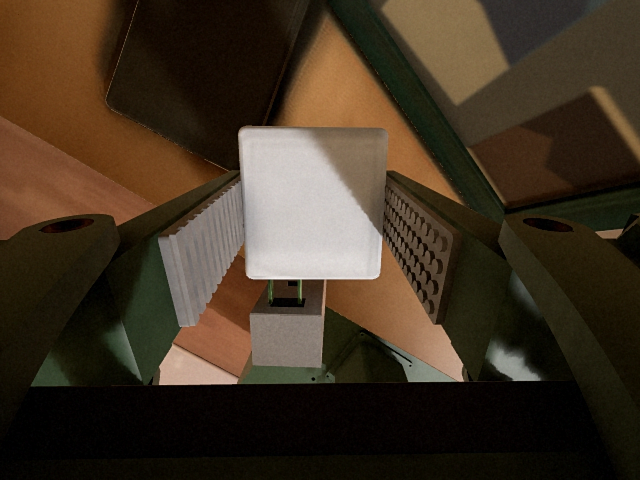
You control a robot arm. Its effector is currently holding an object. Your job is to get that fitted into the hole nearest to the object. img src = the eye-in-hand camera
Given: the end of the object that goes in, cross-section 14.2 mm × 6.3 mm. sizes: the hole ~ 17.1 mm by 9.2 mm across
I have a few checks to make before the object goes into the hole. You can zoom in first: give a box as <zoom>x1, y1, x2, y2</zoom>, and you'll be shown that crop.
<zoom>200, 160, 380, 340</zoom>
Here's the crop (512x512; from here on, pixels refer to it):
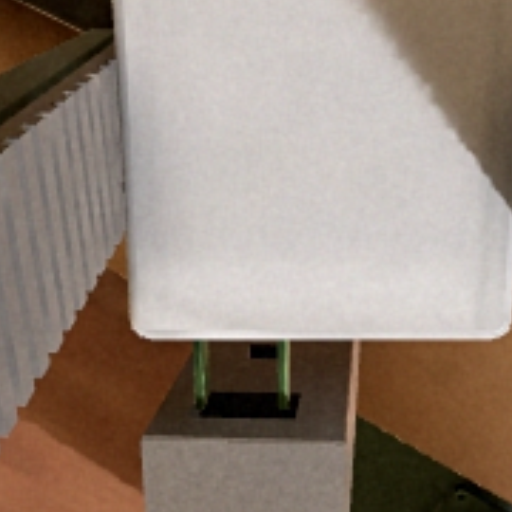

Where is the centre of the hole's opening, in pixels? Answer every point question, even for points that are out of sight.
(245, 404)

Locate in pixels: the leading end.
(243, 401)

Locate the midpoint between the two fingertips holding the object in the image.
(323, 108)

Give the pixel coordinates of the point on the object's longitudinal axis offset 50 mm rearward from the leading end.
(236, 77)

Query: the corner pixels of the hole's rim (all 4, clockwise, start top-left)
(199, 391), (300, 393), (295, 419), (186, 416)

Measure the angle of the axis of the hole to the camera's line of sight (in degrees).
63.7 degrees

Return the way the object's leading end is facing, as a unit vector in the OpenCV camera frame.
[-0.01, 0.97, 0.23]

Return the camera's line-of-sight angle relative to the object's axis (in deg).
64.6 degrees

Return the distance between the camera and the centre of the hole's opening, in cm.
13.1 cm

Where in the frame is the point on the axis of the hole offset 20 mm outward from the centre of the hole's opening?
(242, 286)

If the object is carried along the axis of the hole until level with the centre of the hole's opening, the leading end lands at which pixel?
(243, 412)

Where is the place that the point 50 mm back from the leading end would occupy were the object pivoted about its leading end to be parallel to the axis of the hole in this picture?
(234, 77)

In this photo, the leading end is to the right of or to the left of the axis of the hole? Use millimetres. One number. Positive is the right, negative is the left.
-0.3

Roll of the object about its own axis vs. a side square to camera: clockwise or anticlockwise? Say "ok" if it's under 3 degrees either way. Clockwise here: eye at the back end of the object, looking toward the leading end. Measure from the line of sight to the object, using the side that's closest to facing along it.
clockwise

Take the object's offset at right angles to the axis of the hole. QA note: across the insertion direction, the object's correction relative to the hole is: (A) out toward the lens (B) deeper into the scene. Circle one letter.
B

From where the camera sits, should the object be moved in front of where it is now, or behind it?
behind
